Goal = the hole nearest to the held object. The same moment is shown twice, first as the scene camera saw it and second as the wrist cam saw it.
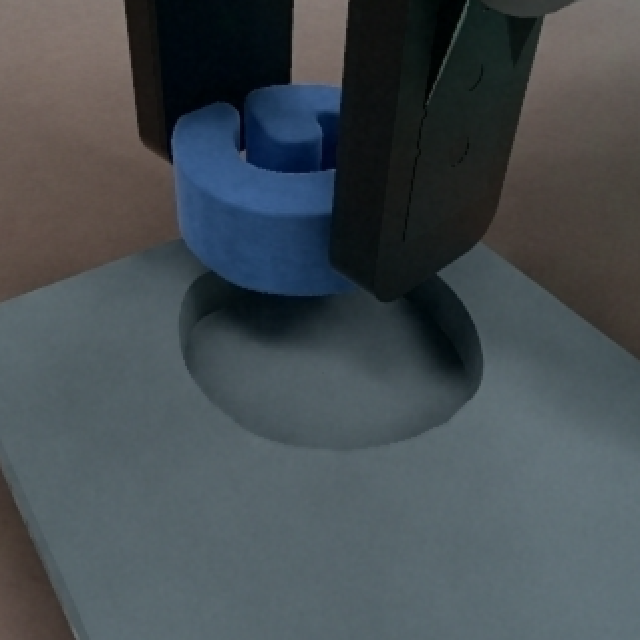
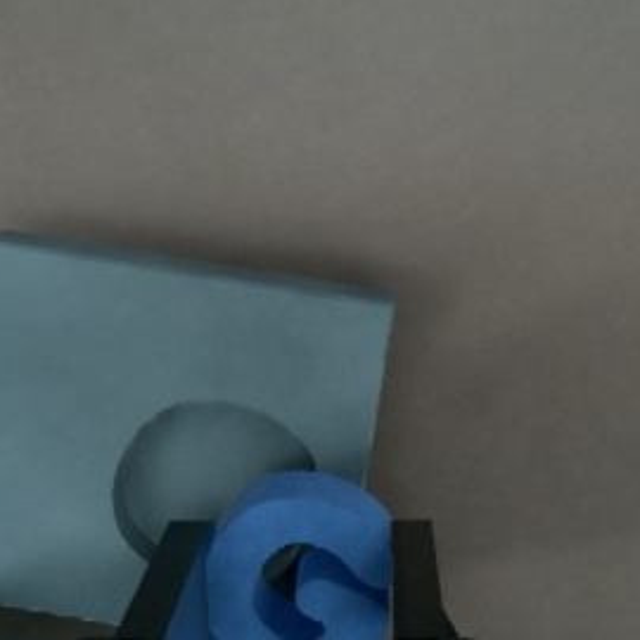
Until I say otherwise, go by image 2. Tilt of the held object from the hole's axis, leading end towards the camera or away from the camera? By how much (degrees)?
Towards, 1°
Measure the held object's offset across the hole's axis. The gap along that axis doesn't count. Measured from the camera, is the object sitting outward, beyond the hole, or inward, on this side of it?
Outward
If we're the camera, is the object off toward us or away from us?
away from us
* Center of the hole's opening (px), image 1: (325, 330)
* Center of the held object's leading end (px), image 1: (295, 222)
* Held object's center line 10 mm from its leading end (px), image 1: (298, 155)
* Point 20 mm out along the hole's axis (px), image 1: (334, 187)
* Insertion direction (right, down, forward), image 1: [0.00, 0.75, 0.66]
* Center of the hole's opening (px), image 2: (214, 493)
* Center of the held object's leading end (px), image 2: (304, 553)
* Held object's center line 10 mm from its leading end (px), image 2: (300, 582)
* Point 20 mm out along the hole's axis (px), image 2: (192, 543)
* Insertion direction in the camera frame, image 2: [0.06, -0.15, 0.99]
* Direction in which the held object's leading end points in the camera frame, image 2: [0.05, -0.17, 0.98]
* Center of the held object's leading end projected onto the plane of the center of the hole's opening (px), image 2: (305, 547)
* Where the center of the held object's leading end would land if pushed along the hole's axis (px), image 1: (295, 236)
